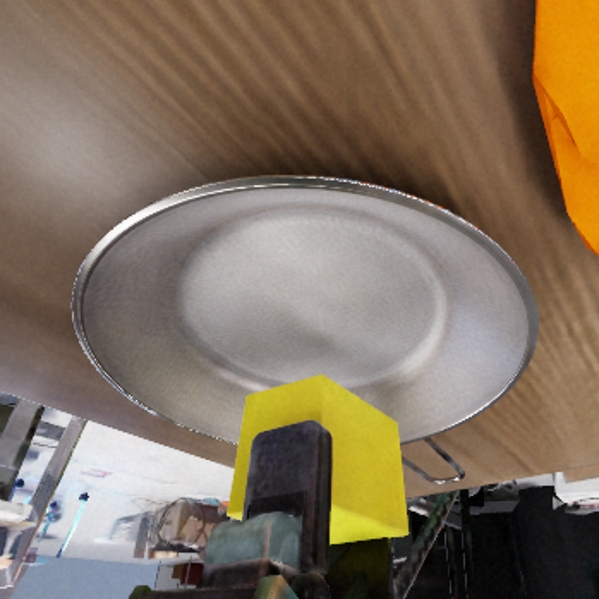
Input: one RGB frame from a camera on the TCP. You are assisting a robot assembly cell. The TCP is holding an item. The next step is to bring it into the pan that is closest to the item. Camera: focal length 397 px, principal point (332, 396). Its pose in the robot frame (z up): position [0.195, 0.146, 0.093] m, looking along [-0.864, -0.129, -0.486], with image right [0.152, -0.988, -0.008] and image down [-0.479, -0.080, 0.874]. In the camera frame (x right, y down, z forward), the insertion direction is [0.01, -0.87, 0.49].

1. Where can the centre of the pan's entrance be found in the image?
(309, 377)
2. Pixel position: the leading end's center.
(325, 409)
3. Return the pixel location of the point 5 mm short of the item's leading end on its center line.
(325, 421)
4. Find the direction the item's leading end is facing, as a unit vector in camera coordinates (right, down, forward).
[0.01, -0.81, 0.58]
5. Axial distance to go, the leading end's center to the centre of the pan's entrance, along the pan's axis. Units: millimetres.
6 mm
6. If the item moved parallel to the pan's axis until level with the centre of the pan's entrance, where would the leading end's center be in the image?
(325, 394)
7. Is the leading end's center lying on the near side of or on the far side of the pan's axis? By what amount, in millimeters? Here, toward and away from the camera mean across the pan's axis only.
far side, 11 mm
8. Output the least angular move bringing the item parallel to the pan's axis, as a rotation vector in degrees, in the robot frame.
[1, -6, 0]
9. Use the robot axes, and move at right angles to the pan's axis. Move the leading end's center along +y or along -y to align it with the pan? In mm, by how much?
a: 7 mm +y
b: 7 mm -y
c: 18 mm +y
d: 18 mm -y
a
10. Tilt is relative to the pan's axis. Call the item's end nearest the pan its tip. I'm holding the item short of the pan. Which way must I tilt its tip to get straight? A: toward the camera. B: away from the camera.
A
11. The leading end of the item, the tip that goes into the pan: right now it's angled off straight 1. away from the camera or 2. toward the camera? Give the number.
1
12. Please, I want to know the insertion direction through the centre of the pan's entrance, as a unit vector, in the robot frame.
[0.00, 0.00, -1.00]
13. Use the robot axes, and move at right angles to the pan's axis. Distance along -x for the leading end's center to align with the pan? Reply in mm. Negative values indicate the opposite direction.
-10
